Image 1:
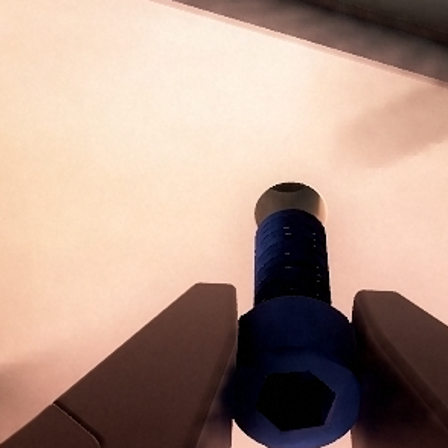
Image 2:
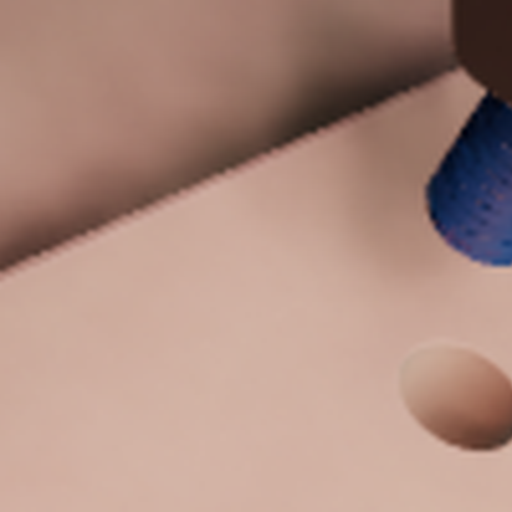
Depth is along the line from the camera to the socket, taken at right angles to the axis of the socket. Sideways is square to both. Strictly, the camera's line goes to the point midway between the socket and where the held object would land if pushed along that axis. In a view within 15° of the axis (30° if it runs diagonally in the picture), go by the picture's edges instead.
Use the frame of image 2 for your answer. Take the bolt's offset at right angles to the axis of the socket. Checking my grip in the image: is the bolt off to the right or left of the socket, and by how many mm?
Left, 5.4 mm

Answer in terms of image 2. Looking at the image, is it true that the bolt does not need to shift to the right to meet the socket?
No

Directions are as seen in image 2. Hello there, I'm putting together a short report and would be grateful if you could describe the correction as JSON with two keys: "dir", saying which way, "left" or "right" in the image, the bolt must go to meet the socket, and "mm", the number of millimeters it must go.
{"dir": "right", "mm": 5.4}
